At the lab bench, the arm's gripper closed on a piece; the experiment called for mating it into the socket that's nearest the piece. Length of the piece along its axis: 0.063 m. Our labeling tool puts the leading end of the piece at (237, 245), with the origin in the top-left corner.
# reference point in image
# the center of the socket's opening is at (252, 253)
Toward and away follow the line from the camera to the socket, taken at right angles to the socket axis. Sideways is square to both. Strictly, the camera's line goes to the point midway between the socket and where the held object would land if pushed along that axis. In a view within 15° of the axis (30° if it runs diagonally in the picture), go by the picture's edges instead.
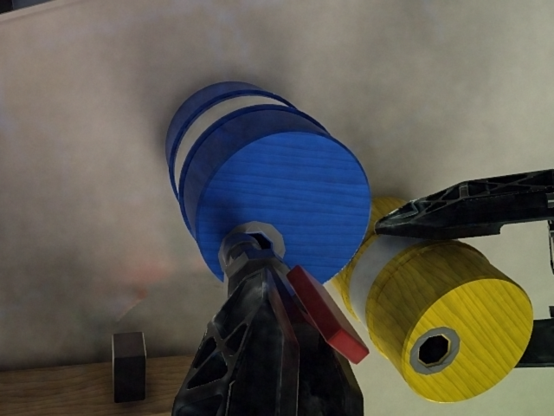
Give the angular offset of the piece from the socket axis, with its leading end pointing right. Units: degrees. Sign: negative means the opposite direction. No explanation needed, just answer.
-1

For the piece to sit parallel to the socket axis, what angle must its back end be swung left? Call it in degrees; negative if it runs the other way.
1

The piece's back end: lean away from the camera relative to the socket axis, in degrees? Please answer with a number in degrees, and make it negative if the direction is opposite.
6

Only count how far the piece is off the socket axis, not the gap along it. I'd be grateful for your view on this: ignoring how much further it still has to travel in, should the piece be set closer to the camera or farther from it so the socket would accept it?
farther

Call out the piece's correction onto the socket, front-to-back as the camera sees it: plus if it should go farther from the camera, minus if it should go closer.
+6 mm
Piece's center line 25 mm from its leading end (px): (261, 289)
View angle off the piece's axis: 34°
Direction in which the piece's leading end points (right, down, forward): [-0.33, -0.44, 0.84]
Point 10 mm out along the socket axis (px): (260, 266)
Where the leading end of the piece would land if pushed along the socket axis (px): (236, 242)
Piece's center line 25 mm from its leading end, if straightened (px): (257, 282)
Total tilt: 6°
